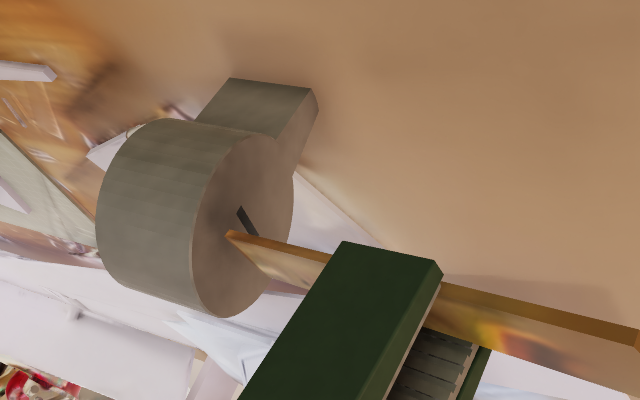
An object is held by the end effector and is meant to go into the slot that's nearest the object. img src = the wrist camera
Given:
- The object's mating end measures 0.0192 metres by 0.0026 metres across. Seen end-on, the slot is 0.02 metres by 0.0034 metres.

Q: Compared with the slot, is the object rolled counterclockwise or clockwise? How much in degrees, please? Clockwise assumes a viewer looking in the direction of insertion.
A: clockwise, 1°
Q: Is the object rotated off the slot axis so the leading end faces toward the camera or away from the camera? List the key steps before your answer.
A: If it were straight, the object would be seen about 60° from end-on
It's seen about 41° from end-on
Its rear end leans 60 - 41 = 19° toward the camera, so its leading end points away from the camera
Final answer: away
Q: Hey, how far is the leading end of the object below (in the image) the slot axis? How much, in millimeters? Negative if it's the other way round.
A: 7.6
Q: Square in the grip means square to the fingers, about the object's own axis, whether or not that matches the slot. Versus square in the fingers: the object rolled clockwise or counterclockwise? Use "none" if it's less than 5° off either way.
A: none
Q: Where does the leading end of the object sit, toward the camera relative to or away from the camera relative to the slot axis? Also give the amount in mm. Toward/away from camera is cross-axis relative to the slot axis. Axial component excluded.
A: toward, 19.9 mm
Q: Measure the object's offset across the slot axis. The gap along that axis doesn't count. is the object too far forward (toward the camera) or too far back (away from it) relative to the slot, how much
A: too far forward, 19.9 mm
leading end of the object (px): (246, 252)
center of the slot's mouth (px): (249, 226)
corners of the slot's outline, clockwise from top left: (240, 204), (261, 238), (257, 247), (236, 213)
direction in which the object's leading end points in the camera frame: [-0.72, -0.12, 0.69]
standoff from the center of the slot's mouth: 12.7 mm
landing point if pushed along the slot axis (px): (209, 242)
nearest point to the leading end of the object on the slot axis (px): (283, 235)
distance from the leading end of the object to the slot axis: 21.3 mm
